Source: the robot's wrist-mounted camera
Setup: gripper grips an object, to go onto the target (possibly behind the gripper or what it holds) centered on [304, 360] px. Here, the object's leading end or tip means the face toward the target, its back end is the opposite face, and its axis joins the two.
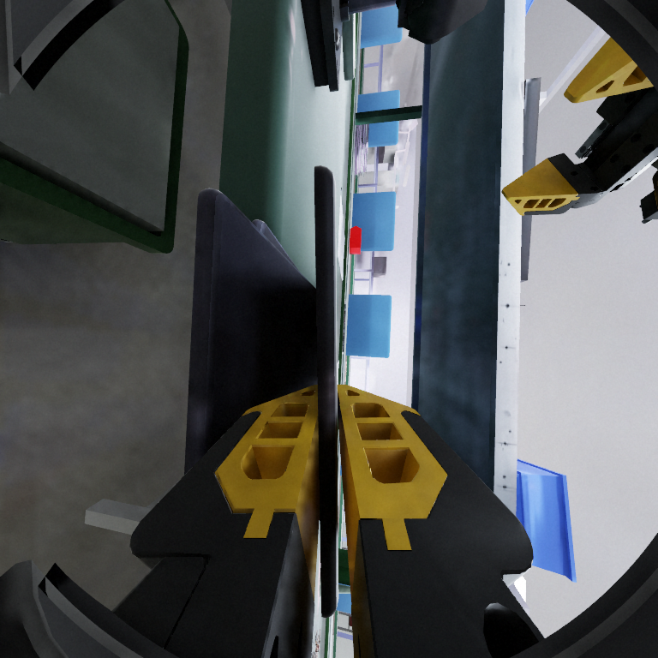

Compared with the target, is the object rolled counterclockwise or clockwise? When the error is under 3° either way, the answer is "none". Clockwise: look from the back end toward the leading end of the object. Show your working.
Across its leading end, its midline runs from [325, 262] to [327, 426]
Matched to the target, that would run from [325, 264] to [326, 431]
So it's rolled about 6° counterclockwise
Final answer: Counterclockwise
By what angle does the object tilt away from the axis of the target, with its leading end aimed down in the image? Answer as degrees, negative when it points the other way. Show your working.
Leading end at [326, 347]
10 mm back along its center line: [336, 347]
If it were straight, that would be at [336, 348]
The difference has a component of 0.8 px up in the image
At about 1.08 px/mm, that's 0.8 / 1.08 = 0.7 mm
Its back end leans asin(0.7 / 10) = 4° that way, so its leading end points down in the image
Final answer: 4
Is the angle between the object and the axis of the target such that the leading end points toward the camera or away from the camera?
Toward
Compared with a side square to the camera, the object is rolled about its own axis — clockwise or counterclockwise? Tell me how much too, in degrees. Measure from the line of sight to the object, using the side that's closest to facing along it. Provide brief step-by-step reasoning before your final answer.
Across its leading end, its midline runs from [325, 262] to [327, 426]
Square to the camera, that would run from [325, 267] to [326, 435]
So it's rolled about 11° counterclockwise
Final answer: Counterclockwise, 11°
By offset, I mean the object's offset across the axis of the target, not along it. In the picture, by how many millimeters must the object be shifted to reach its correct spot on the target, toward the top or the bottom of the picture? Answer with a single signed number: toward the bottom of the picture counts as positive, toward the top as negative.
+12.6 mm
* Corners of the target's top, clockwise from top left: [220, 183], [326, 299], [322, 398], [197, 645]
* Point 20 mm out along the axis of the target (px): [325, 361]
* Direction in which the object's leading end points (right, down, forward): [-1.00, 0.01, 0.01]
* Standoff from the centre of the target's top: 20.2 mm
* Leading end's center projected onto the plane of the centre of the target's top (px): [305, 346]
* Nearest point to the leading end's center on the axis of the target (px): [325, 361]
